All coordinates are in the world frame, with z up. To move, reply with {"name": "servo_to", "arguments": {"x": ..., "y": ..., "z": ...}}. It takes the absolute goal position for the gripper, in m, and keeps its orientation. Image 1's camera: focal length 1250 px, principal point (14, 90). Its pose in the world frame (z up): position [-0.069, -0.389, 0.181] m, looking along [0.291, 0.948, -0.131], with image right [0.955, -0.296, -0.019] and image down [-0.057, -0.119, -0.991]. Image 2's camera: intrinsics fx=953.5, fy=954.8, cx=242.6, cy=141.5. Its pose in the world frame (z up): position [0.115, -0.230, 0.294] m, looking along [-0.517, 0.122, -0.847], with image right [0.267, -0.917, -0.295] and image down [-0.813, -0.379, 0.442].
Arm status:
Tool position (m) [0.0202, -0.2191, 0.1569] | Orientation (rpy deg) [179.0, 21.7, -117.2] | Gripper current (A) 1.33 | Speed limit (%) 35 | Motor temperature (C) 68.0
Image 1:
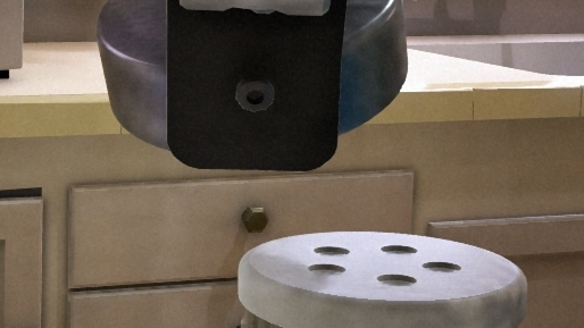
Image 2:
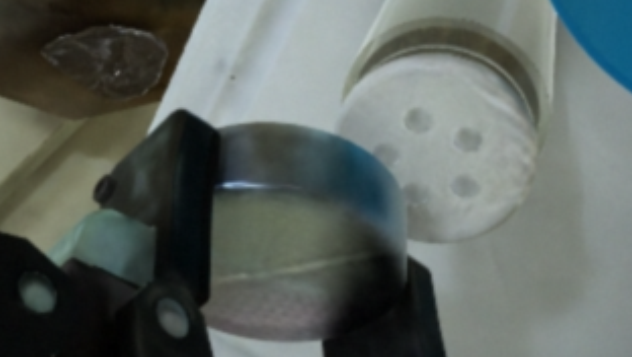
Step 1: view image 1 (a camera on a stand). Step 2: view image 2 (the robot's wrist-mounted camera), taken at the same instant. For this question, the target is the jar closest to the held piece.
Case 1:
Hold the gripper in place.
{"name": "servo_to", "arguments": {"x": 0.0202, "y": -0.2191, "z": 0.1569}}
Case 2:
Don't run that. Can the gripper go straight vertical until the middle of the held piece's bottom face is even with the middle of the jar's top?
{"name": "servo_to", "arguments": {"x": 0.0202, "y": -0.2191, "z": 0.1334}}
